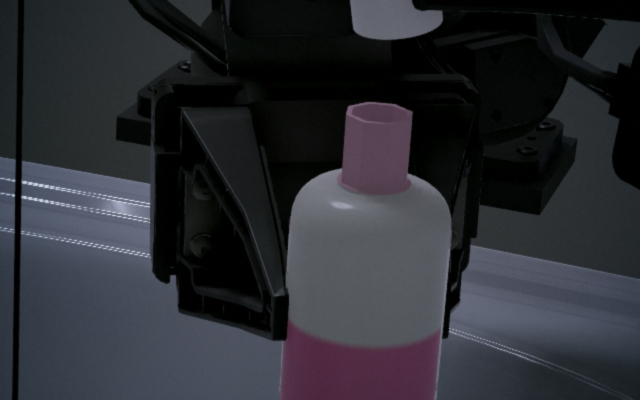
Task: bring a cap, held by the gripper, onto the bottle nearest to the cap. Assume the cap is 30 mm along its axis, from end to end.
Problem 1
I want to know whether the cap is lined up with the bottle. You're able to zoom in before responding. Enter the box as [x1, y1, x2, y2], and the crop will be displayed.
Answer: [320, 0, 490, 170]
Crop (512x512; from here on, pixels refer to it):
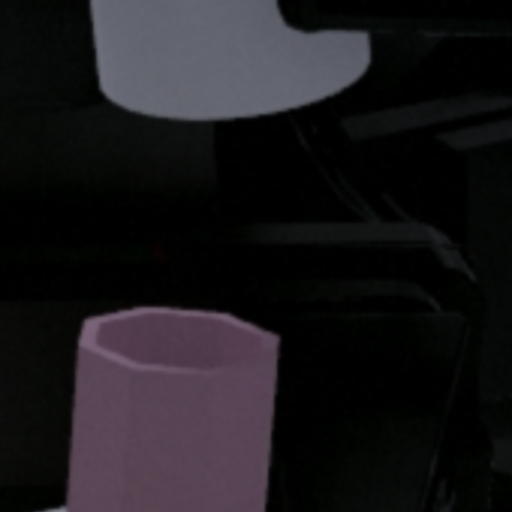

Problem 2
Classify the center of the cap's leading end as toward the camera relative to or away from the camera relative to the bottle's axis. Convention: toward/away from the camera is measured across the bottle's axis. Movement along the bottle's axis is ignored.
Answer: Away

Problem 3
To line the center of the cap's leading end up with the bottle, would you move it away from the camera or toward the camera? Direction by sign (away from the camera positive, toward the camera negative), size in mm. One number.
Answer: -3

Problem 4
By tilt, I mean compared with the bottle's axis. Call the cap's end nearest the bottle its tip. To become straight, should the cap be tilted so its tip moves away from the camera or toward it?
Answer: It should be tilted so its tip moves toward the camera.

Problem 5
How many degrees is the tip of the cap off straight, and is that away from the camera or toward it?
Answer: 4.6°, away from the camera

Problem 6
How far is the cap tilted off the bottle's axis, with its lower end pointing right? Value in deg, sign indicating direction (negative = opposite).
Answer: 9.9

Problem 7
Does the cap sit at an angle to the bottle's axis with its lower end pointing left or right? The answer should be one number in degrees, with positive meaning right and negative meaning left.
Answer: 9.9

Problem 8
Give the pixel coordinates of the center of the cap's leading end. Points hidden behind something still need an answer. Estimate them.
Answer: (234, 69)

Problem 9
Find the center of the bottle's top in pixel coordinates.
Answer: (180, 340)

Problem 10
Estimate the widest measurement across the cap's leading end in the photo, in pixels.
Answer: 270

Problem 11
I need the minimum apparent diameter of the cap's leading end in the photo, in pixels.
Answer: 95

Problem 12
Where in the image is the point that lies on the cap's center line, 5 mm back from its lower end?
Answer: (229, 15)

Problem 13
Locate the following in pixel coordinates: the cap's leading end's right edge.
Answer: (370, 58)

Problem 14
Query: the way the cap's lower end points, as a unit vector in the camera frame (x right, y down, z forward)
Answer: [0.11, 0.90, 0.42]

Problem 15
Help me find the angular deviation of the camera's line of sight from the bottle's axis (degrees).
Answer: 71.3

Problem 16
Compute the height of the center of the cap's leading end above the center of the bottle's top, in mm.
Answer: 24

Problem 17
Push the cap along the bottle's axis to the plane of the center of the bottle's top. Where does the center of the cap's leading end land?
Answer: (212, 333)

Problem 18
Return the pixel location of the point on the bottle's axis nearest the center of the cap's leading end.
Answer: (202, 75)

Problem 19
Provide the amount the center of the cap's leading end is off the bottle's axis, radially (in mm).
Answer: 4
